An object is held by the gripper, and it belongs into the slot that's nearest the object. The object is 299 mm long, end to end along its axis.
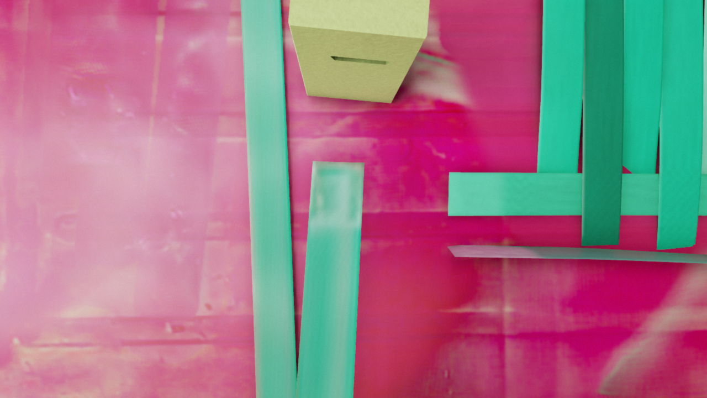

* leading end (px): x=338, y=161
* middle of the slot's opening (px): x=360, y=60
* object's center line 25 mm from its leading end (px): x=333, y=244
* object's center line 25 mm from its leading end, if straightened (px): x=332, y=244
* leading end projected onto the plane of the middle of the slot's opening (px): x=346, y=66
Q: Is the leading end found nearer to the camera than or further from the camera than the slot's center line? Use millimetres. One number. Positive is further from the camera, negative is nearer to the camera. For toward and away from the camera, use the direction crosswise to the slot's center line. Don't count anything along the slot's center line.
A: 6.0
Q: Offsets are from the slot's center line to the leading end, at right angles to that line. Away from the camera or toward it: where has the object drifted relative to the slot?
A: Away from it
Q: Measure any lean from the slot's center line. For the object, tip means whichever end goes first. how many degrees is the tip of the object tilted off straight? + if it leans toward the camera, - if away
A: -8.9°
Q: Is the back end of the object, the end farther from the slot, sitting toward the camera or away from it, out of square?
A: Toward the camera
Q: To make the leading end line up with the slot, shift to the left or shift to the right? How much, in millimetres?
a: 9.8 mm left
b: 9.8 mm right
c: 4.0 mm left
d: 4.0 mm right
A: d
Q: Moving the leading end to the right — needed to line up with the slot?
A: yes
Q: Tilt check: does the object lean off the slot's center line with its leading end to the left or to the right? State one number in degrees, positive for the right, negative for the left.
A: -1.0
